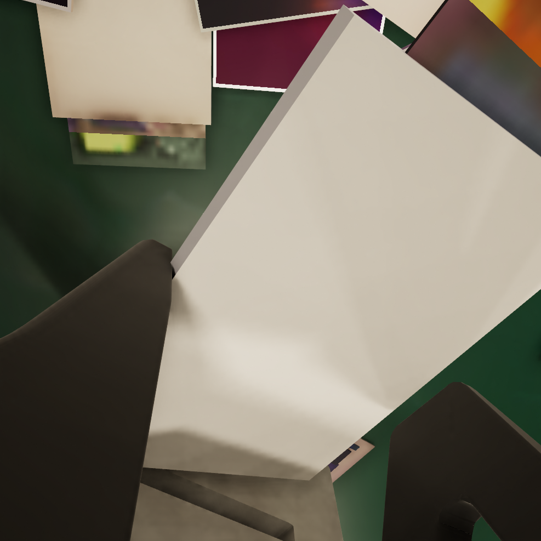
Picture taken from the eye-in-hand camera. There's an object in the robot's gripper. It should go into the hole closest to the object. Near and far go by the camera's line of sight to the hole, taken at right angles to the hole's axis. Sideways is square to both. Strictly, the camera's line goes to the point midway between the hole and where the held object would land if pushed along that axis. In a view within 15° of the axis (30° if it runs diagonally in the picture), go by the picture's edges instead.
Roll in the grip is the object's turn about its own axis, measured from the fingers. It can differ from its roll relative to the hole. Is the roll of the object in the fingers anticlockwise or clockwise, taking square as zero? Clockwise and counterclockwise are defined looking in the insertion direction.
Anticlockwise
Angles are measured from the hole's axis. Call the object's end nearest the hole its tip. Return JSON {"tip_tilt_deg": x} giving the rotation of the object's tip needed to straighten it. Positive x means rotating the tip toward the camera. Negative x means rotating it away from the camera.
{"tip_tilt_deg": 8}
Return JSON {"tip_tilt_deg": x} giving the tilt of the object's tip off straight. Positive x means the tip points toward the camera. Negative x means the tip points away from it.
{"tip_tilt_deg": -8}
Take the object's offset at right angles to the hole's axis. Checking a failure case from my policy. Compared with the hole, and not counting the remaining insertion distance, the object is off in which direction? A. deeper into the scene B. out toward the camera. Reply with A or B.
B
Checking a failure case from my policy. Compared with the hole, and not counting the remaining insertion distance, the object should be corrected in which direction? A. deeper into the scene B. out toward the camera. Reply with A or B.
A
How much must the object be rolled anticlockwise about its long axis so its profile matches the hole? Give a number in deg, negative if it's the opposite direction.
-16
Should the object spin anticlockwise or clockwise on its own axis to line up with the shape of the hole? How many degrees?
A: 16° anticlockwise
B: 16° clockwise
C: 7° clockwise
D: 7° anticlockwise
B
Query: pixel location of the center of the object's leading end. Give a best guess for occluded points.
(196,464)
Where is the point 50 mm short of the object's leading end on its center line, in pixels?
(422,235)
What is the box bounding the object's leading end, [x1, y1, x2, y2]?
[52, 441, 305, 481]
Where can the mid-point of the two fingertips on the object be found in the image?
(296,349)
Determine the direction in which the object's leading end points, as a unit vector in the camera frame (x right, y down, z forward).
[-0.57, 0.68, 0.46]
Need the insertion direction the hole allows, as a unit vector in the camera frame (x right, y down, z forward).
[-0.61, 0.71, 0.34]
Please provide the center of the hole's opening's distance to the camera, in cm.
9.7 cm
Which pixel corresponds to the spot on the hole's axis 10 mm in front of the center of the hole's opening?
(224,458)
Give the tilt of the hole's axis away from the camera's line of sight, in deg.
46°
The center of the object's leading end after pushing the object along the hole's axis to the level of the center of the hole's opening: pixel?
(159,502)
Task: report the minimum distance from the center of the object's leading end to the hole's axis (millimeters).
7 mm
